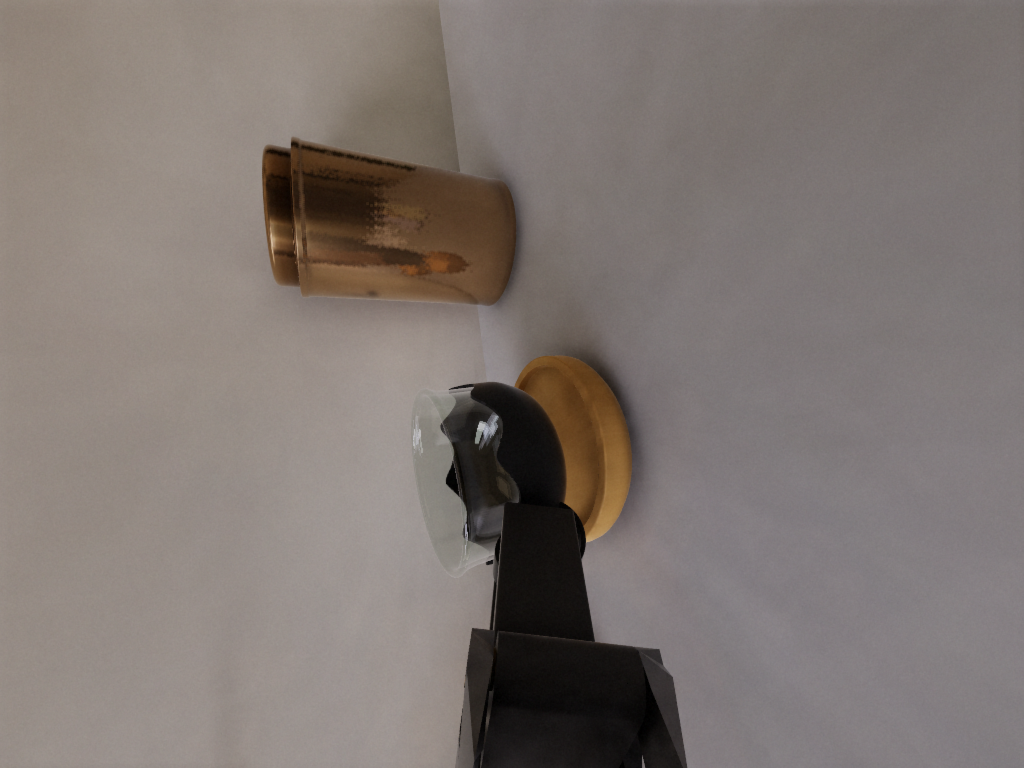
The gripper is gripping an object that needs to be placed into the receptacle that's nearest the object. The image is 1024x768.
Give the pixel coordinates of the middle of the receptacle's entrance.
[545, 448]
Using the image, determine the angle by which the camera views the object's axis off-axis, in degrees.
63°
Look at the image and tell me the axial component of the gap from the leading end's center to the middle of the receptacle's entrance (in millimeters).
12.2 mm
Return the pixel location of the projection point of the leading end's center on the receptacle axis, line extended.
[524, 451]
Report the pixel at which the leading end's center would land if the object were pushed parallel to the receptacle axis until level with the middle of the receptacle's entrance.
[556, 453]
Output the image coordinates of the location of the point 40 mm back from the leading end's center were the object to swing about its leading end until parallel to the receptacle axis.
[450, 469]
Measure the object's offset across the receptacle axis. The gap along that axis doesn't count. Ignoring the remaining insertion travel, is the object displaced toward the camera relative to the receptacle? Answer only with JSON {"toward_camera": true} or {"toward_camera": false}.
{"toward_camera": true}
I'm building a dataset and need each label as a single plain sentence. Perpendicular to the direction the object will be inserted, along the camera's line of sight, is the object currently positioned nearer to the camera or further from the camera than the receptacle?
It is positioned nearer to the camera.
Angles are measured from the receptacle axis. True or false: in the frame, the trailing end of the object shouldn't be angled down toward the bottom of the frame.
True
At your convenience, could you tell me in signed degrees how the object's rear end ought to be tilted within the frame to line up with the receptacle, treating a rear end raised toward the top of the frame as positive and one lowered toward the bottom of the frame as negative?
+4°
